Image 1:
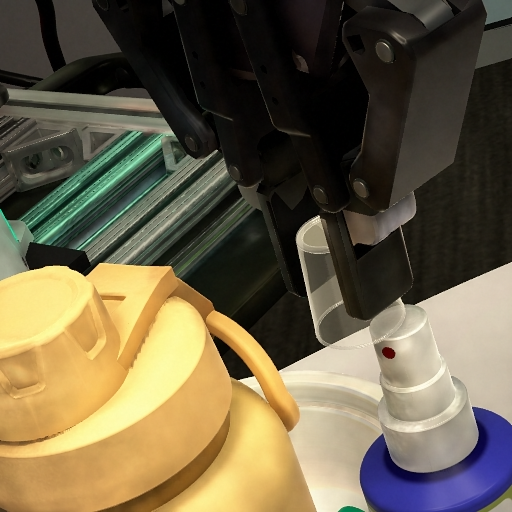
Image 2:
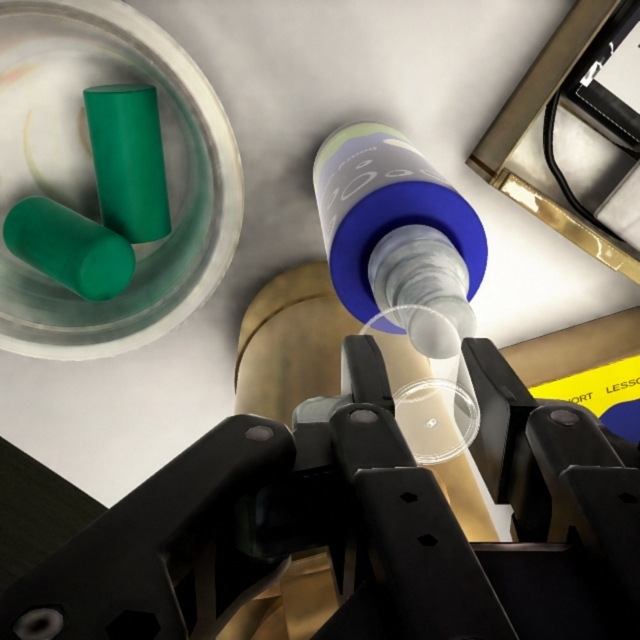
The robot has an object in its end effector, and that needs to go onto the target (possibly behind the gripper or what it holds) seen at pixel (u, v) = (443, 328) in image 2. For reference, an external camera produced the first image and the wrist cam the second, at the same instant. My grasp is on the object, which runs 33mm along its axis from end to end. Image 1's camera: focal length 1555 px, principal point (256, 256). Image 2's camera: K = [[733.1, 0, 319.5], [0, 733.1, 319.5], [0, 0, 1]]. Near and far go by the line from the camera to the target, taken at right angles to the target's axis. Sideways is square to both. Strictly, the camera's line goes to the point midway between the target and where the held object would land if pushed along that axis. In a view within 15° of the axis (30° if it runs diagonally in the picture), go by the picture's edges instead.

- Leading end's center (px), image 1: (360, 321)
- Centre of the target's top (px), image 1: (397, 321)
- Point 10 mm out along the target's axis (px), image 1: (389, 293)
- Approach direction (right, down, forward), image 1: [0.29, 0.82, 0.49]
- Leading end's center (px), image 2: (406, 354)
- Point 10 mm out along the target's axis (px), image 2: (451, 345)
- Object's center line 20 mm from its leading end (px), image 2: (420, 393)
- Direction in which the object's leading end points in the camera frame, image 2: [-0.05, -0.40, 0.92]
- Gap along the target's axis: 1.4 mm
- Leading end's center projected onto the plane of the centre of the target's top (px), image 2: (406, 351)
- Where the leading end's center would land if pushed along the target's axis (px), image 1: (361, 325)
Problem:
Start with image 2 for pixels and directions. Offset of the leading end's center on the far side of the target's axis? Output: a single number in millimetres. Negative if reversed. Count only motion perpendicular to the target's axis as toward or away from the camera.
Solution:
2.1
